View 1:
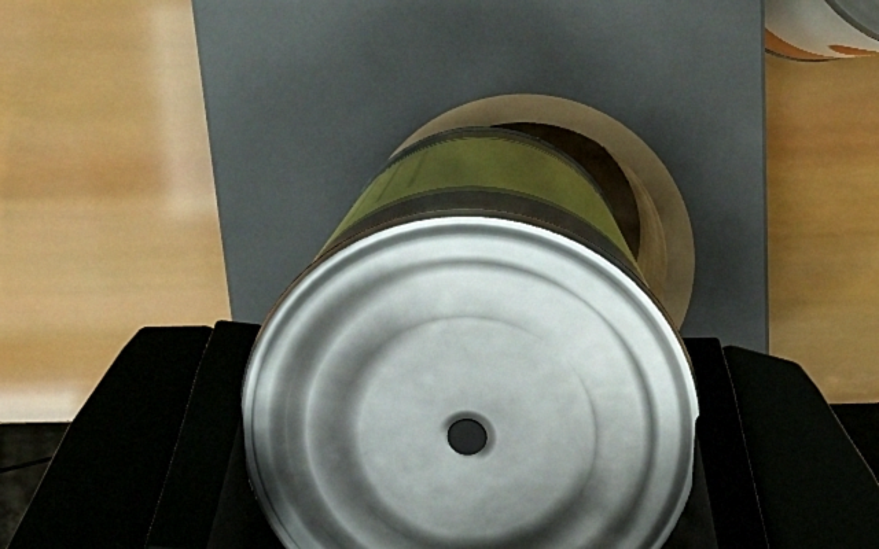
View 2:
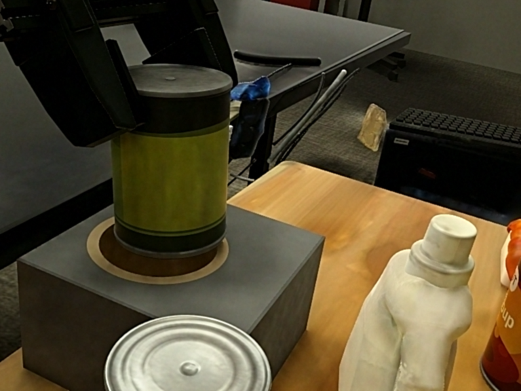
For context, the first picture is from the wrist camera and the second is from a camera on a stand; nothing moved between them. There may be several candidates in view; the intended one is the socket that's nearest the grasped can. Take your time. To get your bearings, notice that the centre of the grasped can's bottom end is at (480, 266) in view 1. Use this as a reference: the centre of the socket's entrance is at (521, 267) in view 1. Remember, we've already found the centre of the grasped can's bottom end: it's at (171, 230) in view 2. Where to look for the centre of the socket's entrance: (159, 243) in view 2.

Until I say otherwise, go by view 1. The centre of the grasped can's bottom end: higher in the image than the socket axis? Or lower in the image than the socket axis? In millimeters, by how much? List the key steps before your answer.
Leading end at (480, 266), socket at (521, 267)
Gap along the axis ≈ 3.0 mm
Pushed straight in, it lands at (481, 262)
Its miss has a component of 3.9 px up in the image
Scale that way ≈ 6.22 px/mm
Offset = 3.9 / 6.22 = 0.6 mm
Answer: 0.6 mm higher
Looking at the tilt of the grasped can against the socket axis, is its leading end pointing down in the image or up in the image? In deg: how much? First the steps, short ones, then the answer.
Leading end at (480, 266)
50 mm back along its center line: (470, 394)
If it were straight, that would be at (465, 358)
The difference has a component of 36.7 px down in the image
At about 9.23 px/mm, that's 36.7 / 9.23 = 4.0 mm
Its tail end leans asin(4.0 / 50) = 5° that way, so its leading end points up in the image
Answer: 5° up
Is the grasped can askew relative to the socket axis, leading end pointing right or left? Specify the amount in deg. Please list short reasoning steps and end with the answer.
Leading end at (480, 266)
50 mm back along its center line: (470, 394)
If it were straight, that would be at (465, 358)
The difference has a component of 4.6 px right
At about 9.63 px/mm, that's 4.6 / 9.63 = 0.5 mm
Its tail end leans asin(0.5 / 50) = 1° that way, so its leading end points left
Answer: 1° left
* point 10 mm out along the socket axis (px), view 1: (522, 280)
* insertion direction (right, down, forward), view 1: [0.07, -0.20, 0.98]
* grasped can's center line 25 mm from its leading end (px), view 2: (170, 171)
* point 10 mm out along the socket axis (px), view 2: (160, 220)
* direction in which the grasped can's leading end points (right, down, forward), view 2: [-0.06, 0.91, 0.41]
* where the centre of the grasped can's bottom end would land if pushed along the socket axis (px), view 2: (170, 237)
